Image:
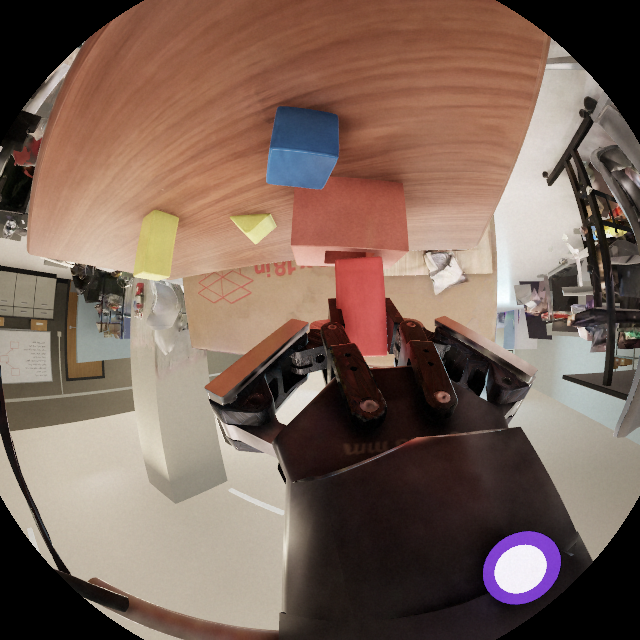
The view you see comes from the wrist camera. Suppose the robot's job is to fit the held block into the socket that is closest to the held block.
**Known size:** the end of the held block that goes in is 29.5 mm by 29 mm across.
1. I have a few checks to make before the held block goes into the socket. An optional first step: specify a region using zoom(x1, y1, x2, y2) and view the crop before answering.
zoom(250, 200, 430, 380)
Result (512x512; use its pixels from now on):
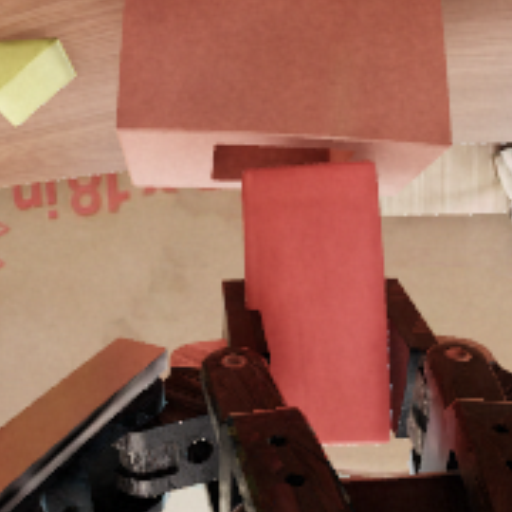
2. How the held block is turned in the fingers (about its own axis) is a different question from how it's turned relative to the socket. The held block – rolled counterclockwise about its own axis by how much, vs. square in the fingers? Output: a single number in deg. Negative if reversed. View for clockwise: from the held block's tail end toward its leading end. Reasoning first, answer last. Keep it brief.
Across its leading end, its midline runs from [249, 183] to [374, 175]
Square in the fingers, that would run from [249, 180] to [372, 179]
So it's rolled about 13° counterclockwise
=> 13
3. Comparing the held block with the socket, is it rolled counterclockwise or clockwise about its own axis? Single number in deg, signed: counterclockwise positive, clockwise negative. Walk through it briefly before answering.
Across its leading end, its midline runs from [249, 183] to [374, 175]
Matched to the socket, that would run from [249, 180] to [372, 179]
So it's rolled about 13° counterclockwise
=> 13
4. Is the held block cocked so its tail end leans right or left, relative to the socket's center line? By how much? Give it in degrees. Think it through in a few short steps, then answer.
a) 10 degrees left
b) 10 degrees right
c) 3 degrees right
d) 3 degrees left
Leading end at [311, 179]
50 mm back along its center line: [322, 395]
If it were straight, that would be at [309, 396]
The difference has a component of 13.0 px right
At about 4.41 px/mm, that's 13.0 / 4.41 = 2.9 mm
Its tail end leans asin(2.9 / 50) = 3° that way, so its leading end points left
=> c
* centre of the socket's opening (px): [277, 166]
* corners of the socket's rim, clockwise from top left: [214, 143], [356, 150], [329, 185], [210, 180]
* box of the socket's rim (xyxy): [210, 143, 356, 185]
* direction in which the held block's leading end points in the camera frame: [-0.03, -1.00, 0.05]
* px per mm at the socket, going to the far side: 1.1
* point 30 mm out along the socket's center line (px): [276, 286]
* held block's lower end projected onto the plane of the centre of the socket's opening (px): [311, 155]
